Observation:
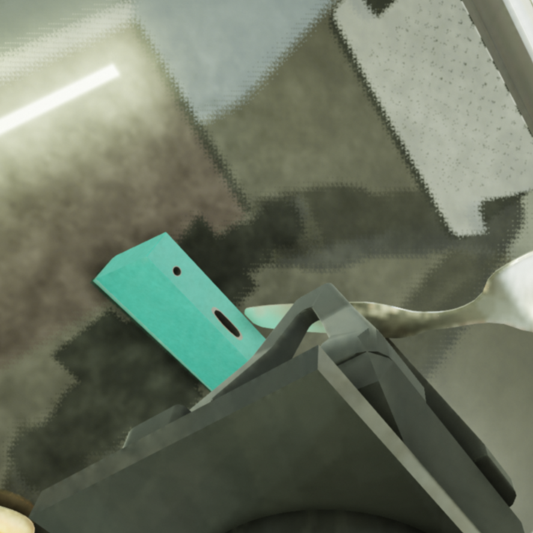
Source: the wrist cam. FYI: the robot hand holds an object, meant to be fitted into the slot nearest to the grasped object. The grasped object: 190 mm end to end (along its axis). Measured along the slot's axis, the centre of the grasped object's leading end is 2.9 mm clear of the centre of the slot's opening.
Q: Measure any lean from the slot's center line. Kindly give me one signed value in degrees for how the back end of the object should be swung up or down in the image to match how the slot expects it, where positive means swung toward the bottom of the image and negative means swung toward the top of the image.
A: -7°
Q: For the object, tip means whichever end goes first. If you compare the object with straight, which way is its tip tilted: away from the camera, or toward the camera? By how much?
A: Away from the camera, 14 degrees
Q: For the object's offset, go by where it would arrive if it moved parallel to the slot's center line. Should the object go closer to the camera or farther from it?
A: Closer
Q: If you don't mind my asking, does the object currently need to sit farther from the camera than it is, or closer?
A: closer
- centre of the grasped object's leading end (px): [249, 318]
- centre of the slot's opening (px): [227, 323]
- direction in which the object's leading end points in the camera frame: [-0.58, 0.07, 0.81]
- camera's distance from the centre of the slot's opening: 24.4 cm
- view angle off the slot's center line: 42°
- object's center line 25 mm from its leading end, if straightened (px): [291, 306]
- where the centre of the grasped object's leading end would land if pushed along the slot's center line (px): [244, 319]
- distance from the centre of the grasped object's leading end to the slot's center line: 0.0101 m
